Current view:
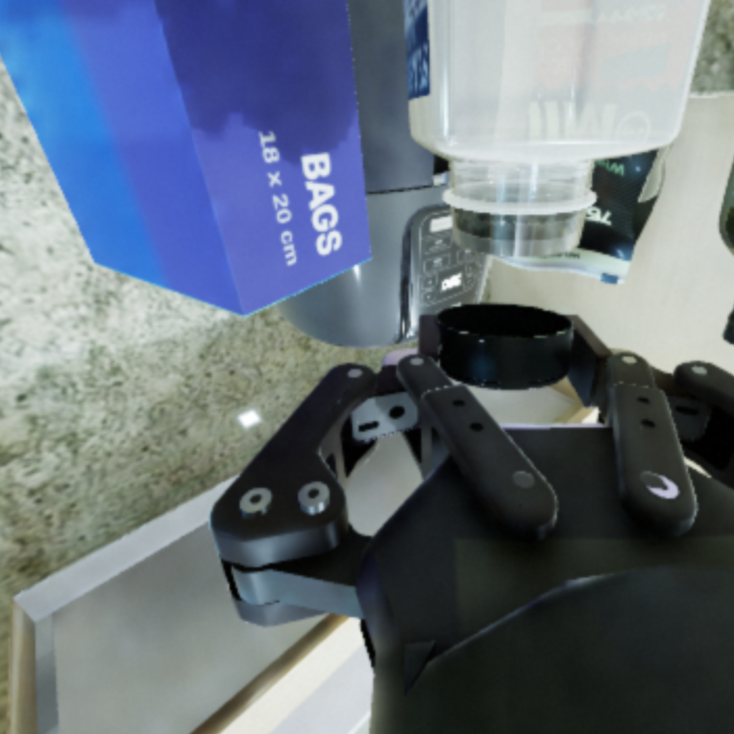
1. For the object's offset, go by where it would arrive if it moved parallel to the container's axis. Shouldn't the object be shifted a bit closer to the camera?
No

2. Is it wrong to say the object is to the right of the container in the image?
Yes

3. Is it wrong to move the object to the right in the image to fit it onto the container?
No

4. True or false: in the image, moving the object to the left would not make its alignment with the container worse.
False

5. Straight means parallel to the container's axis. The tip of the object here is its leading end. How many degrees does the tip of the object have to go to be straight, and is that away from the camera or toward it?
12°, toward the camera
